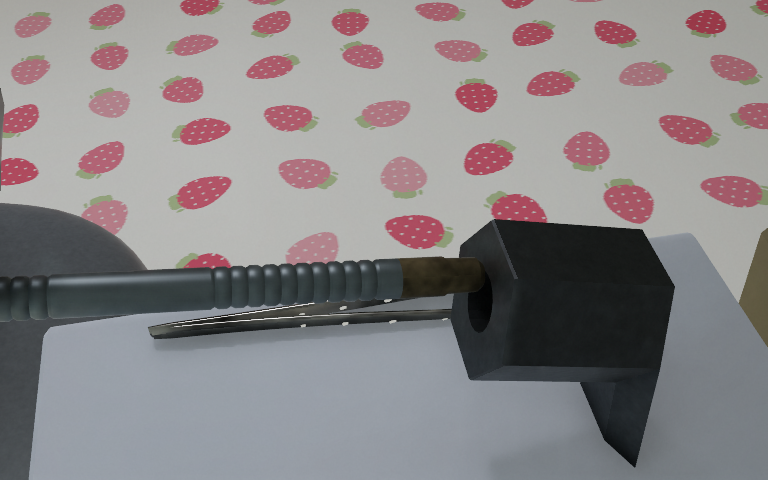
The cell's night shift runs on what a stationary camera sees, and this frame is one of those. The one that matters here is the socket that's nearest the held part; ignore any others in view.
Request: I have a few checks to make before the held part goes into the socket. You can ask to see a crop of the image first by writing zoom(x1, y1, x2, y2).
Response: zoom(340, 170, 530, 360)
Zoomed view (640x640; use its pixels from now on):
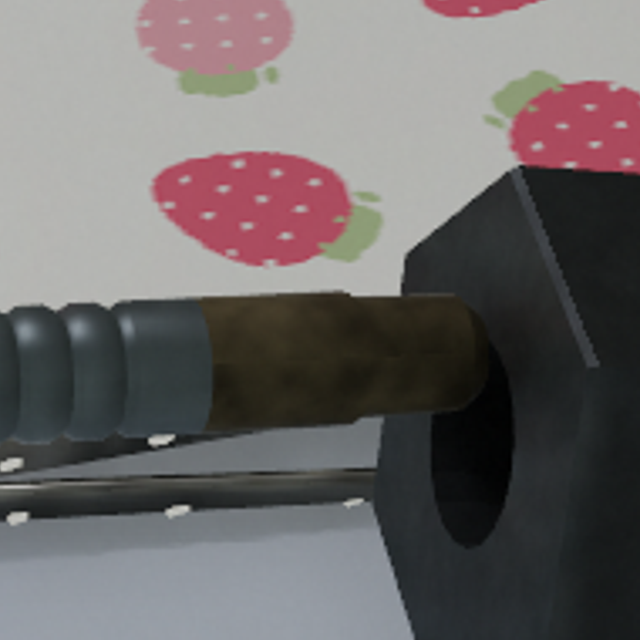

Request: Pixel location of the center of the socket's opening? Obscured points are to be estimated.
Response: [470, 441]

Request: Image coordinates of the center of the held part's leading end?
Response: [474, 351]

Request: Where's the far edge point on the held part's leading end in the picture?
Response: [453, 350]

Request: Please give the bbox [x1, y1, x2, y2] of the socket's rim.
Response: [430, 335, 514, 547]

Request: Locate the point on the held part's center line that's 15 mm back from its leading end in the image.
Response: [240, 363]

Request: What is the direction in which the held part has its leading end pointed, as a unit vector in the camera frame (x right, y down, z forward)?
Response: [0.96, -0.04, 0.26]

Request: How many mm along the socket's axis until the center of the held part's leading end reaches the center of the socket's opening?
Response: 1 mm

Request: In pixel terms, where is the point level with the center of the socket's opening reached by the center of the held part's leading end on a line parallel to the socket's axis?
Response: [495, 352]

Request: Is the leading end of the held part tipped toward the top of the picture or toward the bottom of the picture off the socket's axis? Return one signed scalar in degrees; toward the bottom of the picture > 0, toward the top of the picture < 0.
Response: -5

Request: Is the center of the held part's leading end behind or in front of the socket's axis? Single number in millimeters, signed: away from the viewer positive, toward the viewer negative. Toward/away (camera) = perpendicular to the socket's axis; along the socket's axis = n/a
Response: -3

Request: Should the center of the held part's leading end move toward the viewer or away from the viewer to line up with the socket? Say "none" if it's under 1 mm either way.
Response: Away

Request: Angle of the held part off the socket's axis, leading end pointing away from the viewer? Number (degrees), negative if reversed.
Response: -2

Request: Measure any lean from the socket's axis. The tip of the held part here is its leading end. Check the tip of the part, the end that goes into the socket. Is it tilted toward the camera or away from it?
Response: Toward the camera

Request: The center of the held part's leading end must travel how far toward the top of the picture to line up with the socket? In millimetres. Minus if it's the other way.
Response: -6

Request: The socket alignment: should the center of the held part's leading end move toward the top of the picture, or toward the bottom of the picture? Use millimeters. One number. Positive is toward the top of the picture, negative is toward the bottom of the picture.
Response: -6
